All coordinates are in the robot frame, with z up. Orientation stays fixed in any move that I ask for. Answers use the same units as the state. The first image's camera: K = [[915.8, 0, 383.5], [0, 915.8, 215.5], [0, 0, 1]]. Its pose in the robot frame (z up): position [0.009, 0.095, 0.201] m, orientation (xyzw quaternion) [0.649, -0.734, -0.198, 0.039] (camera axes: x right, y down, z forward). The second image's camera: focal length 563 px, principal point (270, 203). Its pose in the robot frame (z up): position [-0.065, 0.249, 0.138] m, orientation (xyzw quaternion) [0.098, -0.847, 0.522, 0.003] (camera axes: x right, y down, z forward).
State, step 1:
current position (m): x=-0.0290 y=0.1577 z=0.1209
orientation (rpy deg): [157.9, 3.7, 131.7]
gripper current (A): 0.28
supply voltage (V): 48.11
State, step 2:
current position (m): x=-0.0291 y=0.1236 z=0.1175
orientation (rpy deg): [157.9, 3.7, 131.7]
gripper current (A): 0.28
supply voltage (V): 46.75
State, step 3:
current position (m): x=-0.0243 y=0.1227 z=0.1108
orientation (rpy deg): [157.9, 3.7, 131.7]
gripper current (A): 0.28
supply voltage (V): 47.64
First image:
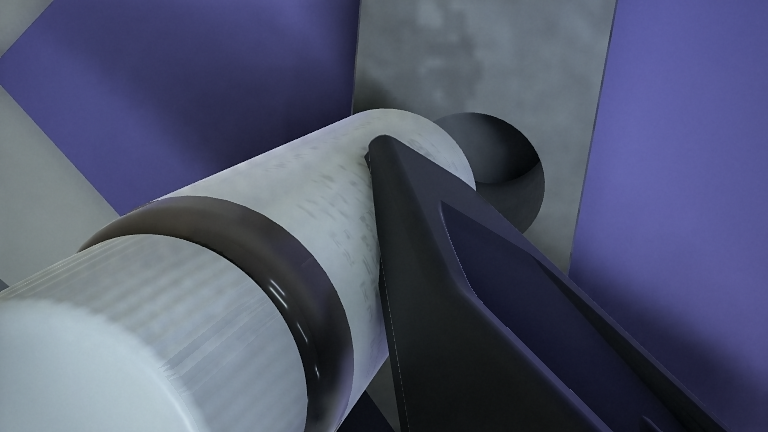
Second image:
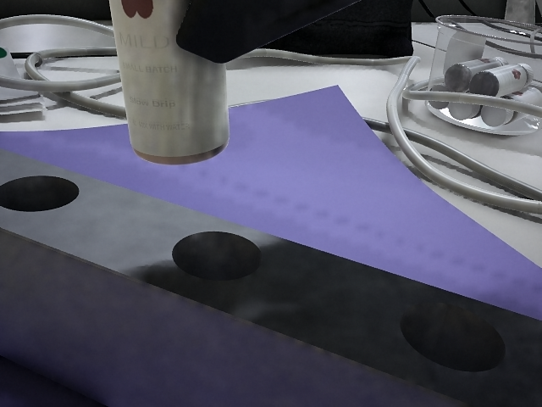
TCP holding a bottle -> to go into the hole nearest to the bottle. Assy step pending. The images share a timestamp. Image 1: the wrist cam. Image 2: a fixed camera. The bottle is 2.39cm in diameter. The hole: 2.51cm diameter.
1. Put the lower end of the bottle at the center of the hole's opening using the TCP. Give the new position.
x=-0.0341 y=0.1170 z=0.0784
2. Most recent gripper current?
0.28 A
